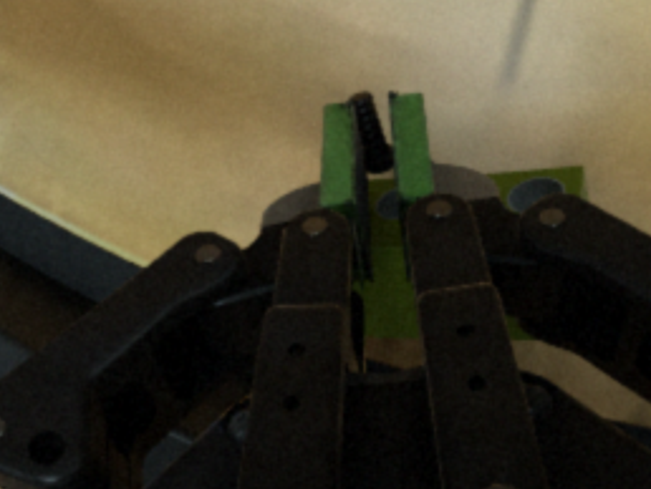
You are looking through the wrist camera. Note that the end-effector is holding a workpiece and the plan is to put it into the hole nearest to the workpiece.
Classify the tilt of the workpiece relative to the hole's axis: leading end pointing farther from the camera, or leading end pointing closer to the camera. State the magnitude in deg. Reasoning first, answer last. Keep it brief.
If it were straight, the workpiece would be seen about 58° from end-on
It's seen about 63° from end-on
Its rear end leans 63 - 58 = 5° farther from the camera, so its leading end points closer to the camera
Answer: closer, 5 degrees
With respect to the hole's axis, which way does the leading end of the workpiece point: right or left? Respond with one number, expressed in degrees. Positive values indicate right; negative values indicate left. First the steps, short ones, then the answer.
Leading end at (382, 168)
10 mm back along its center line: (370, 131)
If it were straight, that would be at (371, 133)
The difference has a component of 0.0 px right
At about 4.31 px/mm, that's 0.0 / 4.31 = 0.0 mm
Its rear end leans asin(0.0 / 10) = 0° that way
Answer: 0
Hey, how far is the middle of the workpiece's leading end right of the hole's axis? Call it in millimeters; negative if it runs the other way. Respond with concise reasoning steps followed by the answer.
Leading end at (382, 168), hole at (402, 201)
Gap along the axis ≈ 10.9 mm
Pushed straight in, it lands at (393, 203)
Its miss has a component of 8.7 px left
Scale that way ≈ 4.1 px/mm
Offset = 8.7 / 4.1 = 2.1 mm
Answer: -2.1
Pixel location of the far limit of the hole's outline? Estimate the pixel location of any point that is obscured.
(397, 188)
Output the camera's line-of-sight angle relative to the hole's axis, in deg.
55 degrees
